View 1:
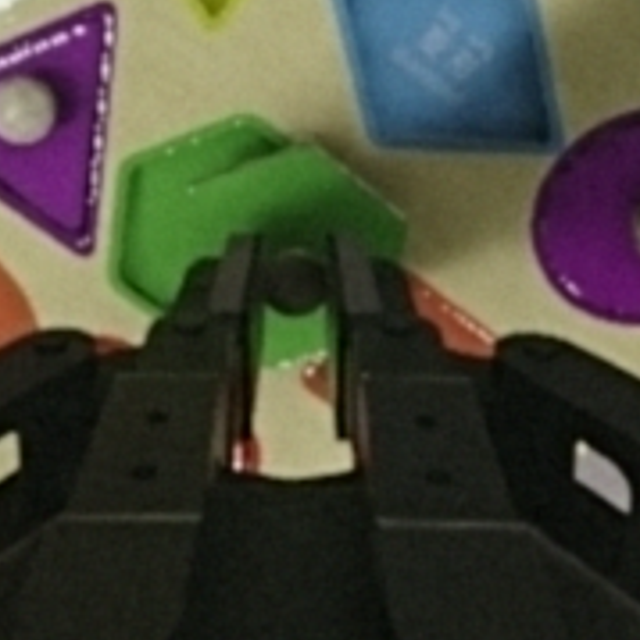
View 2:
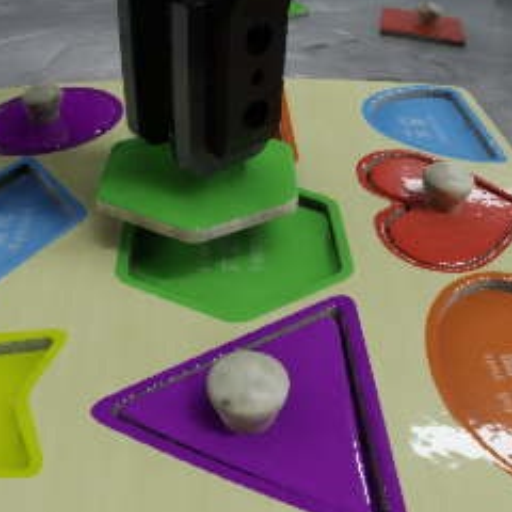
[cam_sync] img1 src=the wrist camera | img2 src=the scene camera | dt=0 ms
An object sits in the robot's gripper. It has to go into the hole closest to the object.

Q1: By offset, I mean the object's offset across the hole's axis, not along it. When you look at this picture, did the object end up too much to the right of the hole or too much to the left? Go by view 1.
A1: right
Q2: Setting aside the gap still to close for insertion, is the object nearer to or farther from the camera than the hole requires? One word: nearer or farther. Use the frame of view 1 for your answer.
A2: nearer
